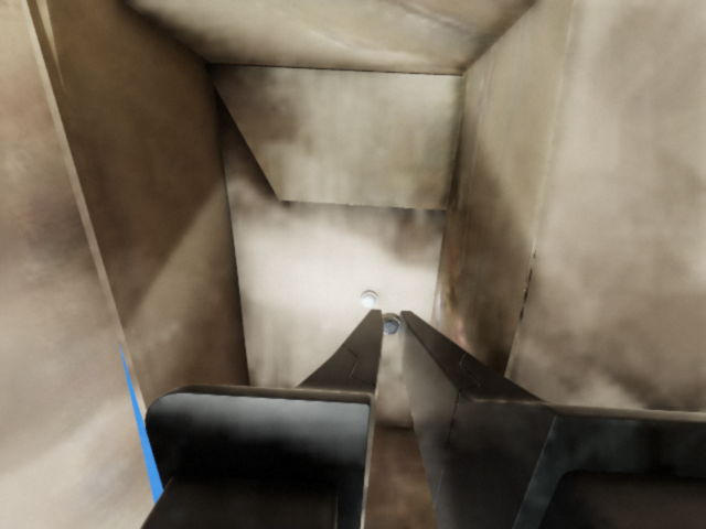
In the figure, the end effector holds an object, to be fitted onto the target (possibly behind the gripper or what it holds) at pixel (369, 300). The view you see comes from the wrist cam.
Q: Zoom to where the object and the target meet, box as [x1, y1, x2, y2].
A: [330, 240, 450, 360]
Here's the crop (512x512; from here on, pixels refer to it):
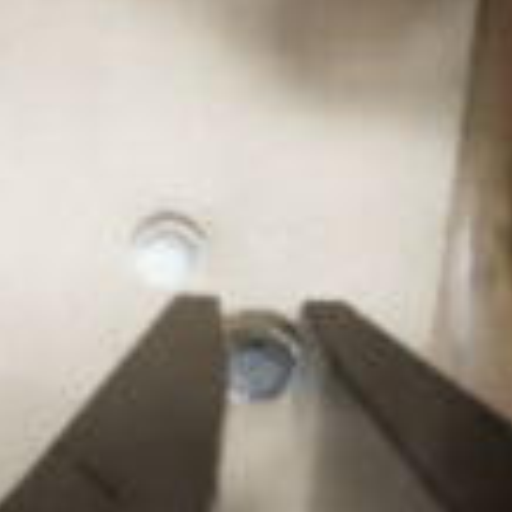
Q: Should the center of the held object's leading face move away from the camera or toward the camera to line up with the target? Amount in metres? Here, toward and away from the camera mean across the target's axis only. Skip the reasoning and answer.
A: 0.0041 m away
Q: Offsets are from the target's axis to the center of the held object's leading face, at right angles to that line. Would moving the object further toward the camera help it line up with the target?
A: No
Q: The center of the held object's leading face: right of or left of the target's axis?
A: right
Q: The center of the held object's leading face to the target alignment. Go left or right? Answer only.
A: left
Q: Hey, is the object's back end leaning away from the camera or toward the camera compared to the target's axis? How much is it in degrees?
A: Hard to tell from this view: somewhere between 21° toward and 11° away. A closer look or another angle would help.
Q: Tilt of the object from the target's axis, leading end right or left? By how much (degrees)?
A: Hard to tell from this view: probably between 11° left and 22° right. A closer look or another angle would help.
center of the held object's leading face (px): (253, 345)
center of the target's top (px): (168, 257)
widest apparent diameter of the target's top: 73 px
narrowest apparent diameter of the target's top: 66 px
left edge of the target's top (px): (131, 262)
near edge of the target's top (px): (163, 224)
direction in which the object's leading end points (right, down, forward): [0.04, -0.42, 0.91]
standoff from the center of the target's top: 0.0284 m
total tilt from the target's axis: 6°
